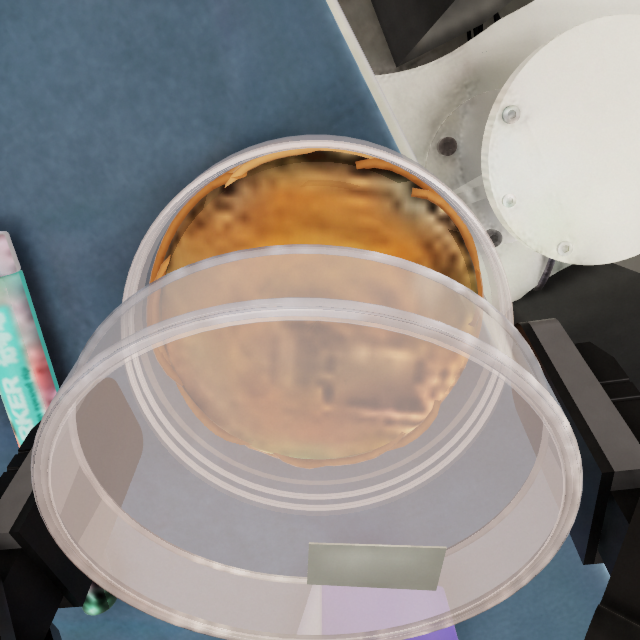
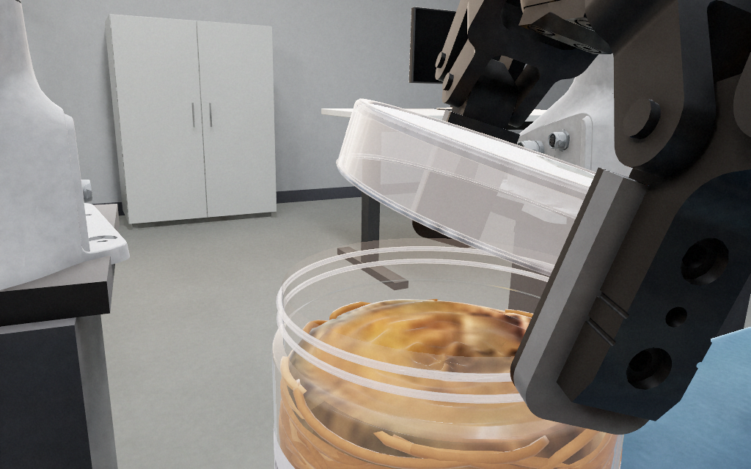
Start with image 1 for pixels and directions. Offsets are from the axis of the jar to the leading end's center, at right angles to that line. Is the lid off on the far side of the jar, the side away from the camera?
Yes

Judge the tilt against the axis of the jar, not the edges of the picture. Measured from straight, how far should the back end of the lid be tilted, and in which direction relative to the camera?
17°, toward the camera

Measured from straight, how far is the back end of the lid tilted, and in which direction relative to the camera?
17°, away from the camera

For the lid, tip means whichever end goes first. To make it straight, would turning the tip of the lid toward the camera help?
No

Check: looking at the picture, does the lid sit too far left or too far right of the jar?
Too far left

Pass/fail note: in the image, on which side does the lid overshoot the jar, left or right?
Left

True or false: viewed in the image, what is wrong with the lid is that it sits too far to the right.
False
